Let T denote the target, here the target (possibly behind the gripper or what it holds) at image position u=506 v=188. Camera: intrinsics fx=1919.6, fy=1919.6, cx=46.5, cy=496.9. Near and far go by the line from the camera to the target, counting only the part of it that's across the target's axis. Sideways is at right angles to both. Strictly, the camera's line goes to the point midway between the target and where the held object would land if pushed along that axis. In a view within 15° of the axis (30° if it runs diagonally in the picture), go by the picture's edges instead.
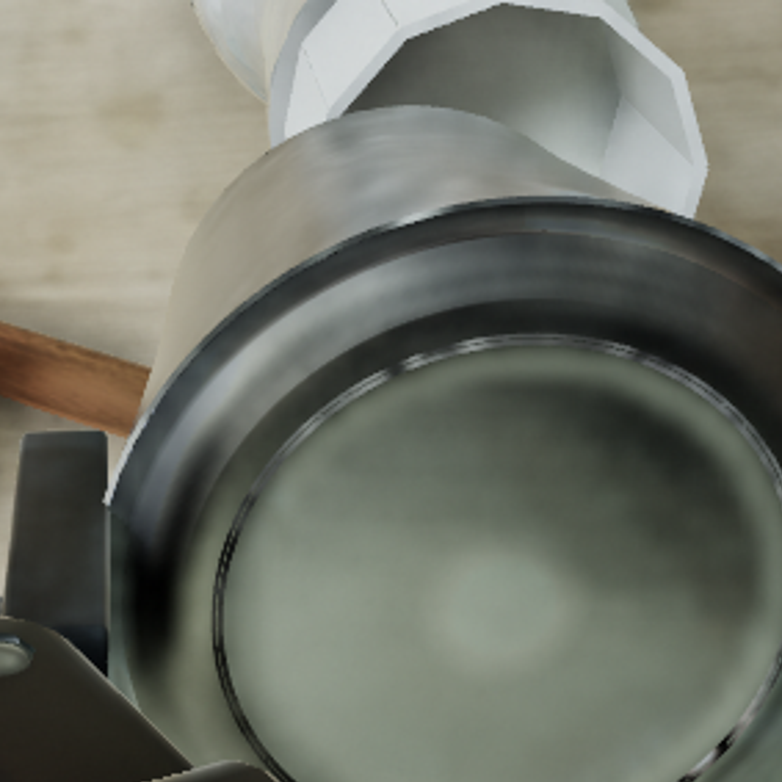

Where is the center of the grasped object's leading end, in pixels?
(391, 330)

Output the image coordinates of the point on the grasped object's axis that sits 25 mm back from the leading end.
(431, 424)

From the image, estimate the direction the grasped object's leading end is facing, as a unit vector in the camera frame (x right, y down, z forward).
[0.01, -0.43, 0.90]

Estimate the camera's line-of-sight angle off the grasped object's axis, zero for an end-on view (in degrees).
23

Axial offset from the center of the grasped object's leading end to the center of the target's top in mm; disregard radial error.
12.1 mm

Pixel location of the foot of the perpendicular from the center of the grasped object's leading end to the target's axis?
(527, 221)

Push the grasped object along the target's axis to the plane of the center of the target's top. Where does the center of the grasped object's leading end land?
(377, 293)

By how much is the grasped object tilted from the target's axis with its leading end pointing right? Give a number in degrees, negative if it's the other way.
-1

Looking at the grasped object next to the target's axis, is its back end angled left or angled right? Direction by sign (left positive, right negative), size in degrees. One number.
-1

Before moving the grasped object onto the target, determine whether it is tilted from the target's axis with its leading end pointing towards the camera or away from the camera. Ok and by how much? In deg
1° towards

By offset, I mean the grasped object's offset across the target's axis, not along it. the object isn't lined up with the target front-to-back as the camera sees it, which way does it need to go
forward, toward the camera
